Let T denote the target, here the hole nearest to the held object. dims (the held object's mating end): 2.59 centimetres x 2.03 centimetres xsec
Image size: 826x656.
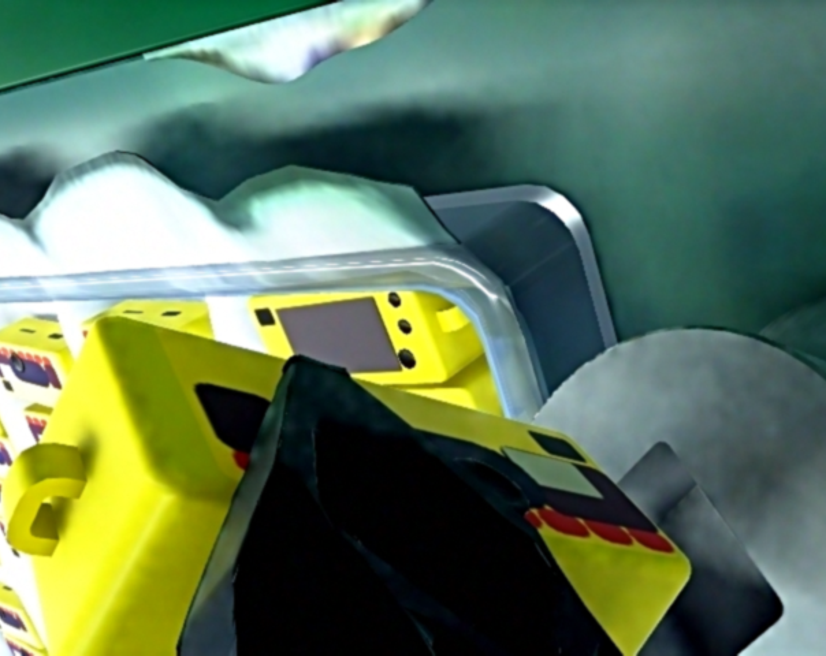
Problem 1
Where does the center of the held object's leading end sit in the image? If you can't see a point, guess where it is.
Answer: [586, 563]
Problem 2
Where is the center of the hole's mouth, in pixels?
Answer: [663, 571]
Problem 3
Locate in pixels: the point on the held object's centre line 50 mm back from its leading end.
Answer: [195, 501]
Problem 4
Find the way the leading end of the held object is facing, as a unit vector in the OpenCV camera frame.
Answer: [0.77, 0.25, 0.59]
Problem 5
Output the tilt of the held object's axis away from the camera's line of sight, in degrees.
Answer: 42°
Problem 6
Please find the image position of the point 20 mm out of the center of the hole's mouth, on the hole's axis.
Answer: [557, 560]
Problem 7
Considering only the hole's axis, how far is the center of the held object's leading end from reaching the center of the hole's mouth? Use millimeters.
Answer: 14.8 mm
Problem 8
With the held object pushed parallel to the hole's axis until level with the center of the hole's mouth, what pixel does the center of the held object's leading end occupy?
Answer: [662, 571]
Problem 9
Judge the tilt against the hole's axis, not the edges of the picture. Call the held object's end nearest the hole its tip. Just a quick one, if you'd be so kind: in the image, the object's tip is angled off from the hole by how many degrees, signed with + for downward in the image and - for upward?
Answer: +2°
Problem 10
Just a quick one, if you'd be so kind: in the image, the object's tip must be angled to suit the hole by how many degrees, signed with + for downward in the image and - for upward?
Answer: -2°
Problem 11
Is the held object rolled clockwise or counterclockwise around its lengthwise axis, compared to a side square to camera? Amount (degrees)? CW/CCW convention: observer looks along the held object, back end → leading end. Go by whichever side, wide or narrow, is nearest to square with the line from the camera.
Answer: Clockwise, 34°
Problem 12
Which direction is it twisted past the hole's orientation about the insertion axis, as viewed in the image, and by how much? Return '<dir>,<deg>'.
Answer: counterclockwise,12
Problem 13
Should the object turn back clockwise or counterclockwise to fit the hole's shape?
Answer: clockwise
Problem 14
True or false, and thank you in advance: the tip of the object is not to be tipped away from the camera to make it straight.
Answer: False
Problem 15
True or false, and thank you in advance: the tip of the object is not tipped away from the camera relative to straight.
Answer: True
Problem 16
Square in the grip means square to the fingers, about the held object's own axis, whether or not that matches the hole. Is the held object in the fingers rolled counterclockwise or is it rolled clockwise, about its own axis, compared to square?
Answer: Counterclockwise
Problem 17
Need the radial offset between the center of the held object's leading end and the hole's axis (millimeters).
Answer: 0.1 mm
